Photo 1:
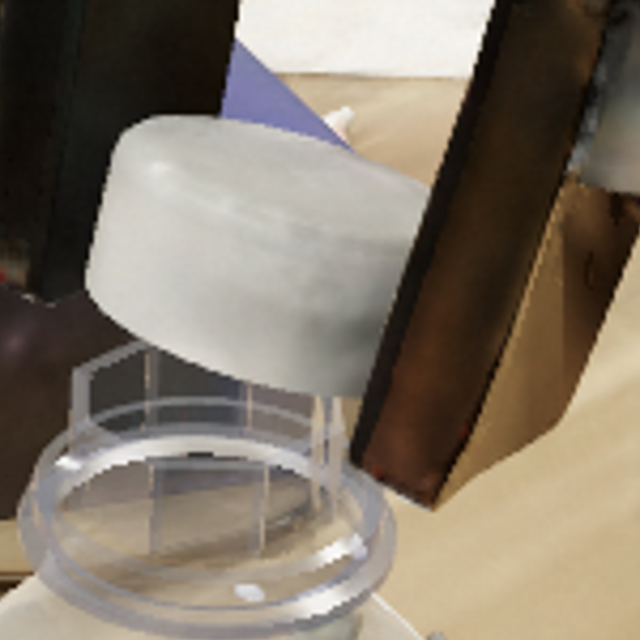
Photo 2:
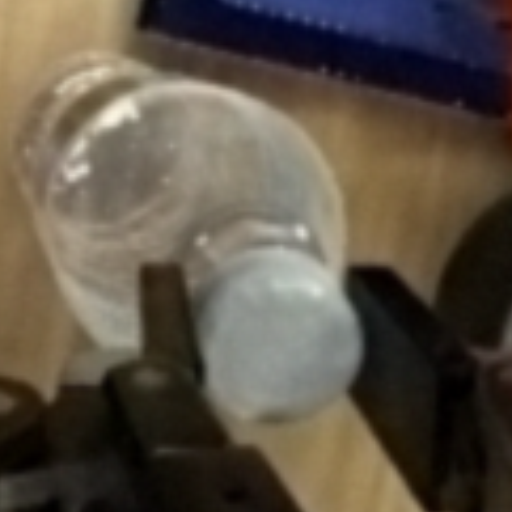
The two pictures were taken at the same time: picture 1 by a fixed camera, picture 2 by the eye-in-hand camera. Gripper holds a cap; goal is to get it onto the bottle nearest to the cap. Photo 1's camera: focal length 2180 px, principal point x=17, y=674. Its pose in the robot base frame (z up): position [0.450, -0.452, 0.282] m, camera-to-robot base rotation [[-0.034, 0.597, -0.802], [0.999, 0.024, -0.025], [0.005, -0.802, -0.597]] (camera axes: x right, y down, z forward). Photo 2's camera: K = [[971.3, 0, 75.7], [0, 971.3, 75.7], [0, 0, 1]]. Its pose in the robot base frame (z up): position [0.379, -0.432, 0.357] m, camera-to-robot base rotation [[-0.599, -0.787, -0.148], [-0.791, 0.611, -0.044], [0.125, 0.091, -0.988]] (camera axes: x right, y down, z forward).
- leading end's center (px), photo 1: x=257, y=320
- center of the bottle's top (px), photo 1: x=206, y=398
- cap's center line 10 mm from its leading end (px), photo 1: x=298, y=192
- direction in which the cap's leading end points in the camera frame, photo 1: [-0.24, 0.85, 0.48]
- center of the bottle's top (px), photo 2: x=267, y=291
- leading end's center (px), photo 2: x=265, y=319
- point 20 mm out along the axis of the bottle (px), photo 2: x=309, y=332
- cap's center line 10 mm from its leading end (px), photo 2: x=278, y=355
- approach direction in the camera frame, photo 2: [-0.13, -0.09, 0.99]
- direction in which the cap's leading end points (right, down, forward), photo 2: [-0.01, -0.33, 0.94]
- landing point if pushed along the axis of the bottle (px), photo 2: x=254, y=306
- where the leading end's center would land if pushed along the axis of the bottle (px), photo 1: x=251, y=395

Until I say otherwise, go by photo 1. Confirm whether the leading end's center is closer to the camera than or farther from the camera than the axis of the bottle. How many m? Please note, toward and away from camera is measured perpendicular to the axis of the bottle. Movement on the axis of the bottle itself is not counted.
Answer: farther, 0.001 m

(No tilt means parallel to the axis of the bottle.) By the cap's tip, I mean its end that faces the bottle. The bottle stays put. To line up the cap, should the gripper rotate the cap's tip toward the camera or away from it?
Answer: Rotate the tip 8.8° away from the camera.

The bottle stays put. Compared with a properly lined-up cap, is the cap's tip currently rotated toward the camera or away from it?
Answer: The tip is rotated 8.8° toward the camera.

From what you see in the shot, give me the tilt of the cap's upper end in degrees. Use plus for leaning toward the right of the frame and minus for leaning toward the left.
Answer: 12.8°

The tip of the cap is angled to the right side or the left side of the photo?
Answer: It is angled to the left side.

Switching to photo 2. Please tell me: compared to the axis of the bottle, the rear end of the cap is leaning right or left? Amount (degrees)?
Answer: left, 6.1°

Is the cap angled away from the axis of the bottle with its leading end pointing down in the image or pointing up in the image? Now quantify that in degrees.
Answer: up, 14.2°
